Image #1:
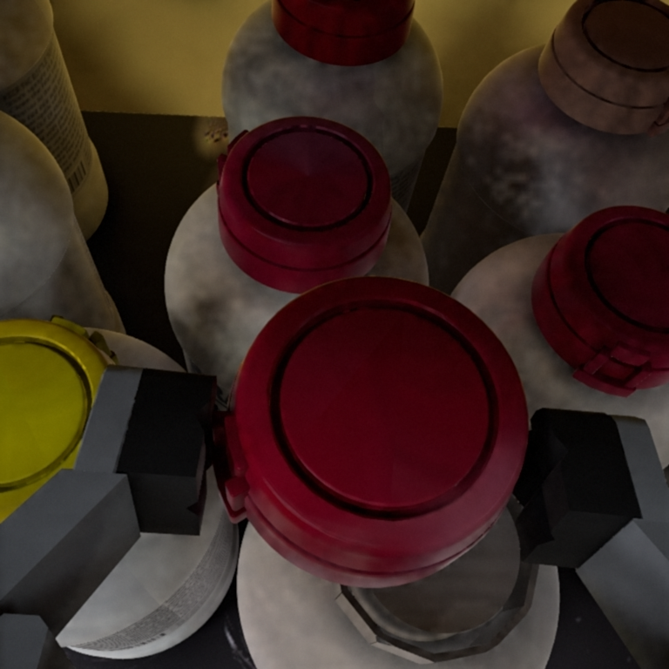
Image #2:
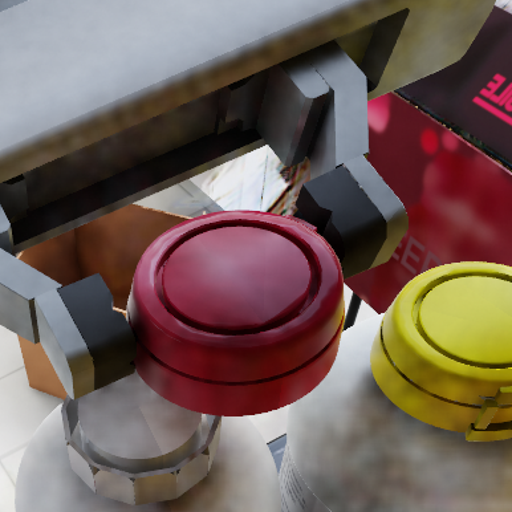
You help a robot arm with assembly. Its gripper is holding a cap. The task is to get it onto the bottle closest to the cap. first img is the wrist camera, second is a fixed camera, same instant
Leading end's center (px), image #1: [359, 442]
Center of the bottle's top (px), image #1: [439, 543]
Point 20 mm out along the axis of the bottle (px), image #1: [467, 521]
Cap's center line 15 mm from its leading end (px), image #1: [374, 409]
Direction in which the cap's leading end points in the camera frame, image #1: [-0.10, 0.44, 0.89]
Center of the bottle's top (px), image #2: [139, 407]
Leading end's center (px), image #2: [233, 332]
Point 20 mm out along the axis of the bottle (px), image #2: [136, 355]
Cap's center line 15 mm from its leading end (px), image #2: [237, 282]
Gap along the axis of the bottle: 26.4 mm
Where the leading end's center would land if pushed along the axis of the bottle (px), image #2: [225, 404]
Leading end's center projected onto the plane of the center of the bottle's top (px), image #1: [342, 485]
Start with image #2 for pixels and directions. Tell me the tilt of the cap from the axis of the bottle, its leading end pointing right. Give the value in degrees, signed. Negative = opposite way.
+1
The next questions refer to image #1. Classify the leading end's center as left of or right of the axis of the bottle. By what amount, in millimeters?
Left, 18.2 mm
